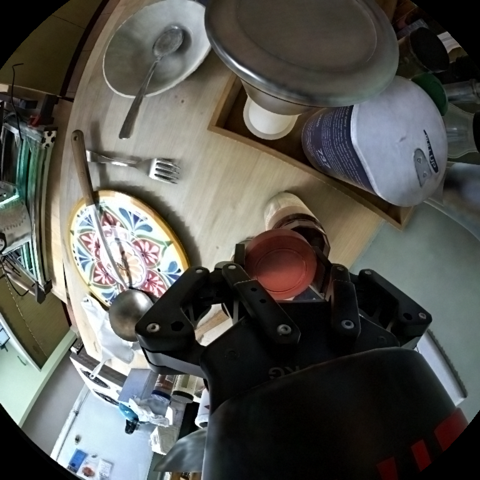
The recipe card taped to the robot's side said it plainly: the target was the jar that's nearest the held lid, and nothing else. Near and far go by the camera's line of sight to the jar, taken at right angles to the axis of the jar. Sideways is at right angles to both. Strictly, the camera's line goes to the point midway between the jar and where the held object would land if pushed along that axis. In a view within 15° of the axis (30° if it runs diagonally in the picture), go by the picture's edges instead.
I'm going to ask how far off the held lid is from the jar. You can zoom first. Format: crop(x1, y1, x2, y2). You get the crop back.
crop(180, 180, 350, 350)
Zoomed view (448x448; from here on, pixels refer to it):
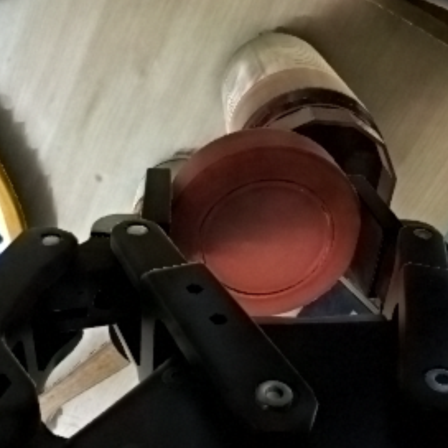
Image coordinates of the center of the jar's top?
(322, 192)
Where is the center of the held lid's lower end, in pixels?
(257, 215)
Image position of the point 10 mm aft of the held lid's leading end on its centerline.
(263, 233)
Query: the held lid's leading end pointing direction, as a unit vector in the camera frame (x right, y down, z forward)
[0.00, -0.40, 0.91]
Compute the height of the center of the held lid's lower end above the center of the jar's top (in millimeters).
9.1
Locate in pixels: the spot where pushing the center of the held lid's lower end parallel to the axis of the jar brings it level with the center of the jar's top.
(255, 199)
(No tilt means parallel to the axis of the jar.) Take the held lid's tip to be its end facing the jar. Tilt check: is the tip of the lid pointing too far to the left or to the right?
left
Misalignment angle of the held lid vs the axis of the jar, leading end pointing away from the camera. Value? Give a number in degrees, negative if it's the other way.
0
